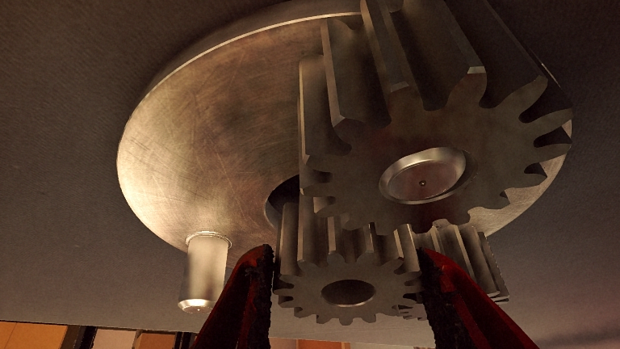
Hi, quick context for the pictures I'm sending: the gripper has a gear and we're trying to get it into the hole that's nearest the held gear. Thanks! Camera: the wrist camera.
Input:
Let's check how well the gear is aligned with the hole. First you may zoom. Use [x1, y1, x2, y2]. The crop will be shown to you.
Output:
[220, 99, 470, 349]
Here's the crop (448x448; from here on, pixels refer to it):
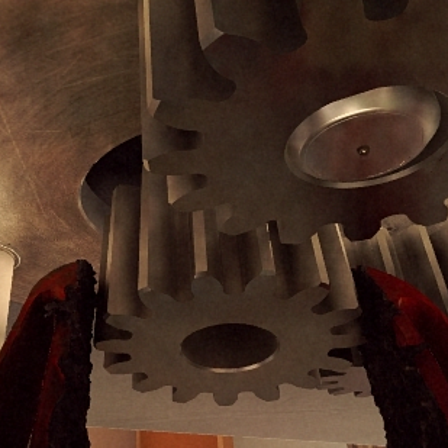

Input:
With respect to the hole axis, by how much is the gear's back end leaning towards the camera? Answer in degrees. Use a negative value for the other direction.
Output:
11

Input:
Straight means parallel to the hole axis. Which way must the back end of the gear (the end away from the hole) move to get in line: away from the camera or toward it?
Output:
Away from the camera

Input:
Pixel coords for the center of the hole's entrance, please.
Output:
[212, 200]

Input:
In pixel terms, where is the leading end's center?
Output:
[217, 222]

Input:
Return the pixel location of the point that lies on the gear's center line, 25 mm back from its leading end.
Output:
[229, 348]

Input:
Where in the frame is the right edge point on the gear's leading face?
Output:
[332, 212]

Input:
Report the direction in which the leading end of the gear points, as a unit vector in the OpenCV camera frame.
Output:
[0.00, -0.68, 0.74]

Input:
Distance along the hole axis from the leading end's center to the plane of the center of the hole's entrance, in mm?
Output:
5 mm

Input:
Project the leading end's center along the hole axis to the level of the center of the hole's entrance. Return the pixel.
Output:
[215, 201]

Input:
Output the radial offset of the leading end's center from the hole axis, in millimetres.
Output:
1 mm
